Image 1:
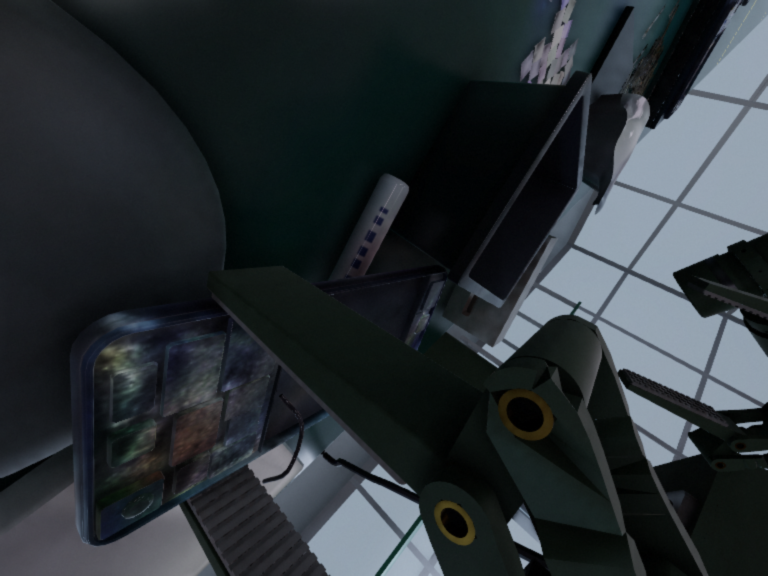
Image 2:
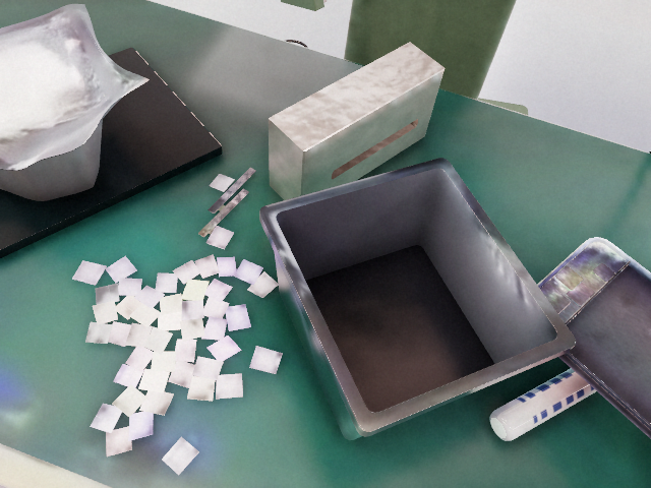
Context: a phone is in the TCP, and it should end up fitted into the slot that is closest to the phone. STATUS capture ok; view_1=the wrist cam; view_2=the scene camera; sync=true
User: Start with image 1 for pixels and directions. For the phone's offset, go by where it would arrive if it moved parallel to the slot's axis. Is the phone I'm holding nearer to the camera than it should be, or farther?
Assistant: It's nearer than it should be.
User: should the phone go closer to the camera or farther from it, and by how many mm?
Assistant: farther from the camera, 9.8 mm
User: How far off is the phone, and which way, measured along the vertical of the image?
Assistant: 14.8 mm toward the bottom
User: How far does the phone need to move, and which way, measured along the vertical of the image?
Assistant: 14.8 mm toward the top
